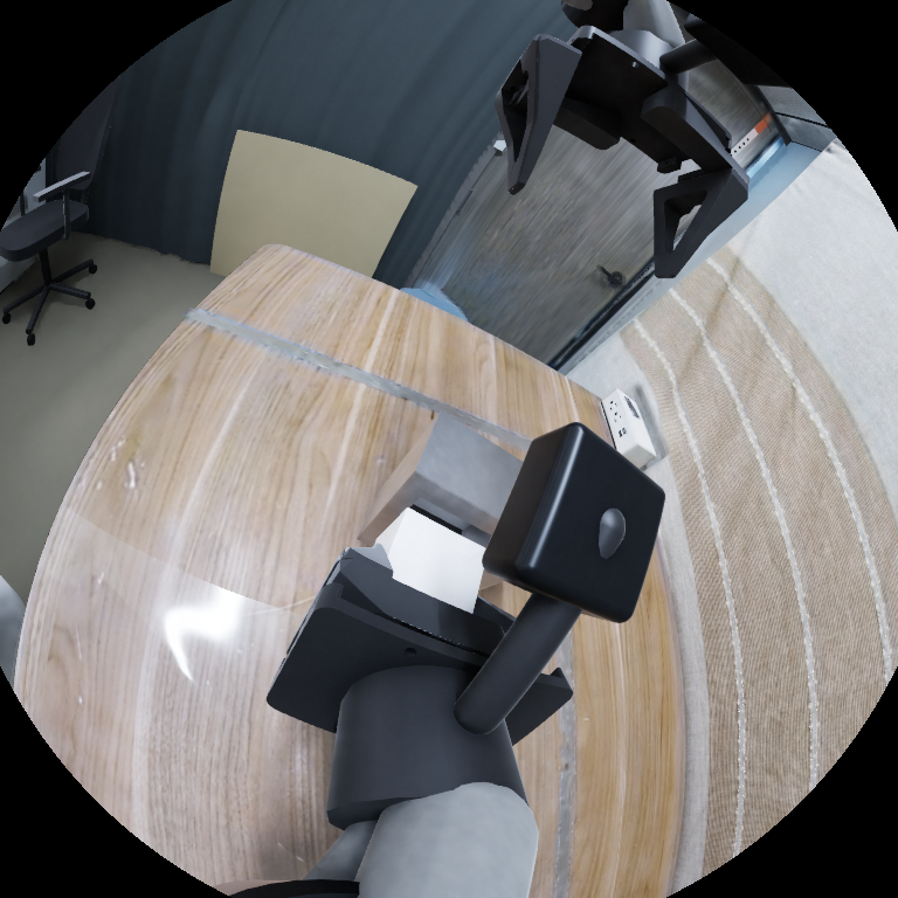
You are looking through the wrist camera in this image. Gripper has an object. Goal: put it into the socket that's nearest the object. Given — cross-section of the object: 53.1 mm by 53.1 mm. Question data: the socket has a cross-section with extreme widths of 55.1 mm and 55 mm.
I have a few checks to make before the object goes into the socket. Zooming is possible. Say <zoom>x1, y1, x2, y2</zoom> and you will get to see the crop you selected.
<zoom>350, 400, 570, 620</zoom>
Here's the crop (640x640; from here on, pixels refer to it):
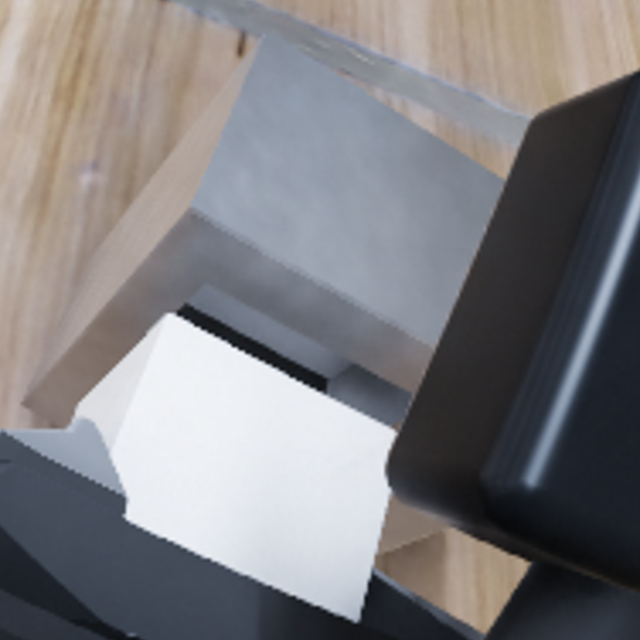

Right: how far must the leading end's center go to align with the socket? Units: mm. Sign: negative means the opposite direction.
4.3

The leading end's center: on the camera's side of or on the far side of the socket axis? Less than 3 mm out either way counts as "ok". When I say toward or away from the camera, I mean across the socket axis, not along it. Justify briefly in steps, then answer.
Leading end at (230, 419), socket at (260, 391)
Gap along the axis ≈ 13.2 mm
Pushed straight in, it lands at (247, 367)
Its miss has a component of 18.4 px towards the camera
Scale that way ≈ 2.2 px/mm
Offset = 18.4 / 2.2 = 8.4 mm
=> camera's side

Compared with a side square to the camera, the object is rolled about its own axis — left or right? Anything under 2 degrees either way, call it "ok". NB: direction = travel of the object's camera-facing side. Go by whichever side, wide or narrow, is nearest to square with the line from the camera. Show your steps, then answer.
Across its leading end, its midline runs from (119, 360) to (335, 471)
Square to the camera, that would run from (111, 377) to (350, 458)
So it's rolled about 18° right
=> right

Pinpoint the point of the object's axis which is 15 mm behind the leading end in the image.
(209, 480)

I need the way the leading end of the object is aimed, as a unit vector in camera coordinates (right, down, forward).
[0.26, -0.69, 0.68]
